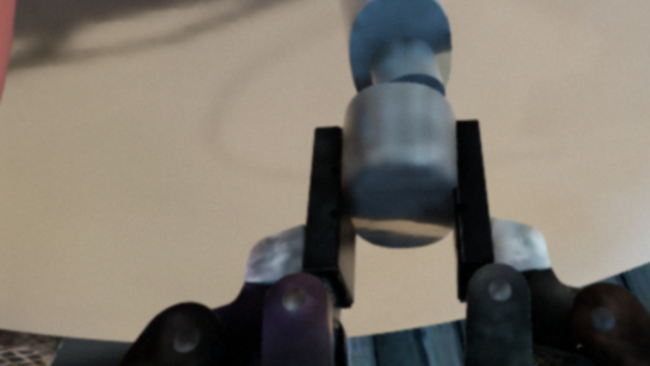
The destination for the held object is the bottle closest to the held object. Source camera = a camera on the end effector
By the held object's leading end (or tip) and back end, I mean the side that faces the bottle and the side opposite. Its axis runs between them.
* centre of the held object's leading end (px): [401, 139]
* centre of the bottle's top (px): [411, 99]
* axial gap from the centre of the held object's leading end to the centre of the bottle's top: 9.1 mm
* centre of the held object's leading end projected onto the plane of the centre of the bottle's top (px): [395, 113]
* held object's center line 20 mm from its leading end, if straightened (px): [417, 204]
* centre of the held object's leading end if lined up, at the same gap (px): [418, 125]

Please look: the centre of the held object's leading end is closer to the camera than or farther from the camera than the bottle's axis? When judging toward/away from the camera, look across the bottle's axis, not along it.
farther

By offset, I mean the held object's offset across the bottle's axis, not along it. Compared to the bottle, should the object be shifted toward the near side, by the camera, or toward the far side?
Toward the near side, 3.8 mm.

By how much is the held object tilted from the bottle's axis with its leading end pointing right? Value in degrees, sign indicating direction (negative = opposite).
11

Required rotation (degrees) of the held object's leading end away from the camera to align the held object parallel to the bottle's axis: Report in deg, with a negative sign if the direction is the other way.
4
